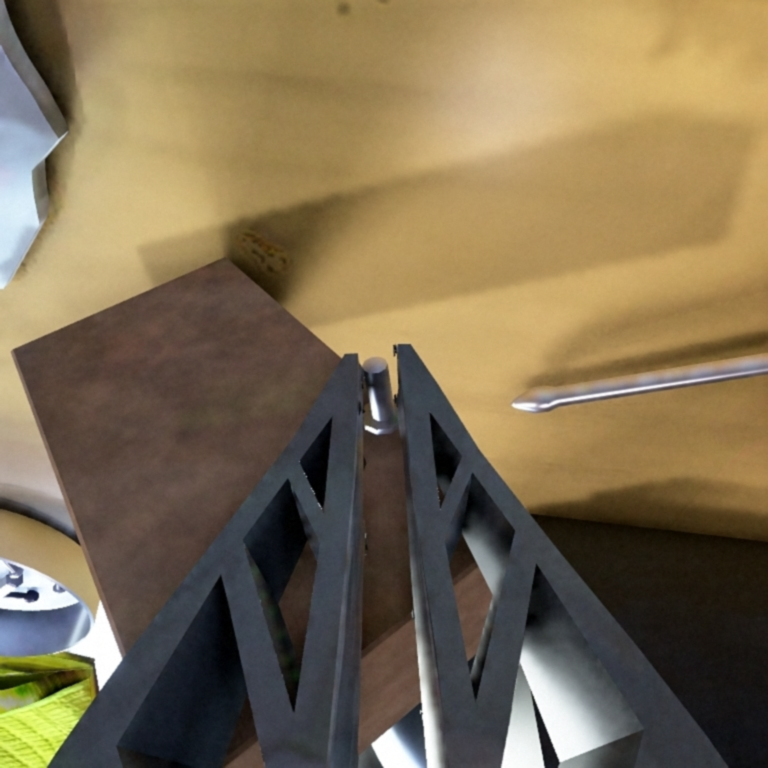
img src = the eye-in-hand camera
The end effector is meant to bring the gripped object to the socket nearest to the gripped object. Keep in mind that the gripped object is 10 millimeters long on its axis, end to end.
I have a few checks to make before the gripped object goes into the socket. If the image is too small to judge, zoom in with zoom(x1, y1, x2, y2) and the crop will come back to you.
zoom(280, 270, 590, 580)
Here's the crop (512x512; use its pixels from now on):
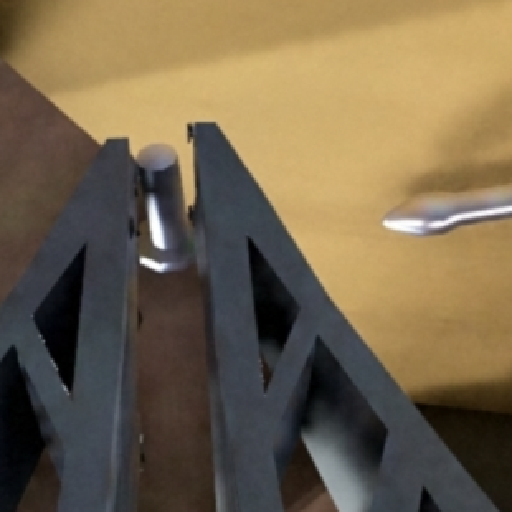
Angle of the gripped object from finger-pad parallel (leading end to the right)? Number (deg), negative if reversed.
5
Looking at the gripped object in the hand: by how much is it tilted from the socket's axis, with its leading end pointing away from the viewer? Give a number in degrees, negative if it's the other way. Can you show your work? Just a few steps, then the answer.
Leading end at x=173, y=253
10 mm back along its center line: x=156, y=149
If it were straight, that would be at x=154, y=148
The difference has a component of 1.6 px toward the viewer
At about 9.85 px/mm, that's 1.6 / 9.85 = 0.2 mm
Its back end leans asin(0.2 / 10) = 1° that way, so its leading end points away from the viewer
Answer: 1
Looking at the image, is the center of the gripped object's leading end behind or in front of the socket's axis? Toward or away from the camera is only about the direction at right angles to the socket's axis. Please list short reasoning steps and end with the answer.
Leading end at x=173, y=253, socket at x=108, y=322
Gap along the axis ≈ 15.6 mm
Pushed straight in, it lands at x=196, y=380
Its miss has a component of 76.9 px toward the viewer
Scale that way ≈ 9.17 px/mm
Offset = 76.9 / 9.17 = 8.4 mm
Answer: In front
